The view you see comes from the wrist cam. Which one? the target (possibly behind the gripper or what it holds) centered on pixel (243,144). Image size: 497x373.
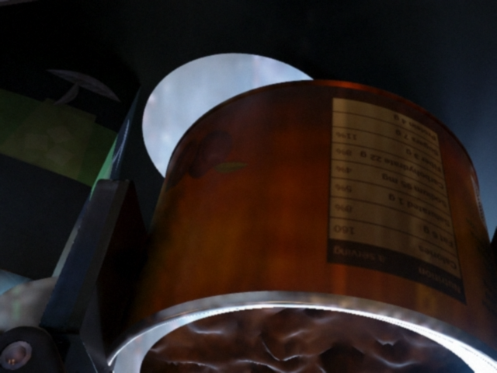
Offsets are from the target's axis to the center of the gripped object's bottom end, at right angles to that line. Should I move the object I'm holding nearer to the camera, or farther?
I should move it farther.

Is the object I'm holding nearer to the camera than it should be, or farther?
It's nearer than it should be.

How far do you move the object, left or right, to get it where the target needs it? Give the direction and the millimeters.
24.8 mm left

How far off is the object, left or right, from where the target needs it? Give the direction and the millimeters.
24.8 mm right

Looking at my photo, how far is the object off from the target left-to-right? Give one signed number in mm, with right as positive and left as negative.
+24.8 mm
